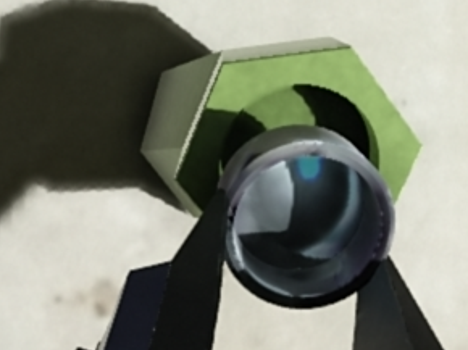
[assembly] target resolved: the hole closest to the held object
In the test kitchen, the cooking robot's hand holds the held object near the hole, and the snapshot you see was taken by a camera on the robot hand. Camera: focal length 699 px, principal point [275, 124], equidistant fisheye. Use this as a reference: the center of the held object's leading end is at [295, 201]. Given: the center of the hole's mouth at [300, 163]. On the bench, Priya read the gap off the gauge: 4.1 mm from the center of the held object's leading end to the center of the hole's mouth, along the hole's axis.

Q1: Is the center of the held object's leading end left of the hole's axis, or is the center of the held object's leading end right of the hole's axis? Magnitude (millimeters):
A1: left, 3.3 mm
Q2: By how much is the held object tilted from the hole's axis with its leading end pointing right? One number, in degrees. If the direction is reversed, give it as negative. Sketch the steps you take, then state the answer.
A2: Leading end at [295, 201]
10 mm back along its center line: [302, 218]
If it were straight, that would be at [301, 218]
The difference has a component of 1.6 px right
At about 5.82 px/mm, that's 1.6 / 5.82 = 0.3 mm
Its tail end leans asin(0.3 / 10) = 2° that way, so its leading end points left
Final answer: -2
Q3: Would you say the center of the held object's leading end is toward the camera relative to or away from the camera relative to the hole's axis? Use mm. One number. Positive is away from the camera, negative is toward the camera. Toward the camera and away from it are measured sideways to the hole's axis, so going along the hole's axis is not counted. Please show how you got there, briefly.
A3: Leading end at [295, 201], hole at [300, 163]
Gap along the axis ≈ 4.1 mm
Pushed straight in, it lands at [293, 195]
Its miss has a component of 27.3 px away from the camera
Scale that way ≈ 5.04 px/mm
Offset = 27.3 / 5.04 = 5.4 mm
Final answer: 5.4
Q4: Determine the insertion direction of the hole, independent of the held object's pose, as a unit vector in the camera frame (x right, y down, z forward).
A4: [-0.07, -0.19, 0.98]
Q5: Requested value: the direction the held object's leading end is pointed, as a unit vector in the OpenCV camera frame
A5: [-0.10, -0.18, 0.98]
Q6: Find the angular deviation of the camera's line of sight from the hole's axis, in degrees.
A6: 15 deg
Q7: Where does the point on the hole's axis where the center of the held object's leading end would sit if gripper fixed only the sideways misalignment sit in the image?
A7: [302, 169]
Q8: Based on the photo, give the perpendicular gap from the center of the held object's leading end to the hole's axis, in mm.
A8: 6.3 mm
